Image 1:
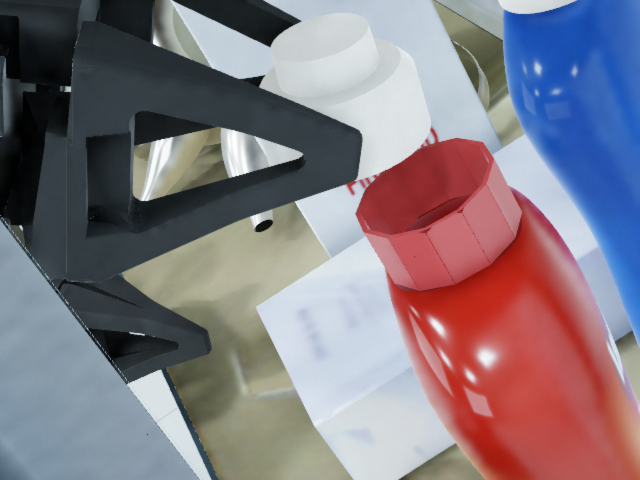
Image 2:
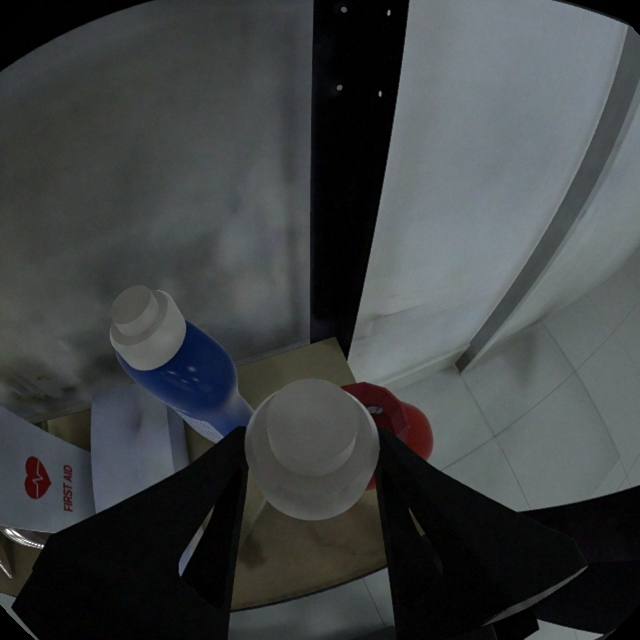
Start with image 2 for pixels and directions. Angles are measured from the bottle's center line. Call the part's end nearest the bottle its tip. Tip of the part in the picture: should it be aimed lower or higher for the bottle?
higher
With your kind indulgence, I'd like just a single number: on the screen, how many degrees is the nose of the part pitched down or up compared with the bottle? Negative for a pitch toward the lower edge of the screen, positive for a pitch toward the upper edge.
-13°
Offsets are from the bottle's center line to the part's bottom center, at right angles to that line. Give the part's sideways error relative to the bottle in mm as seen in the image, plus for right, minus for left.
-22.2 mm
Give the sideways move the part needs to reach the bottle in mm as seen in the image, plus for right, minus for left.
+22.2 mm
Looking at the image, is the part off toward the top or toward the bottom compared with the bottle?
It's off toward the bottom of the image.
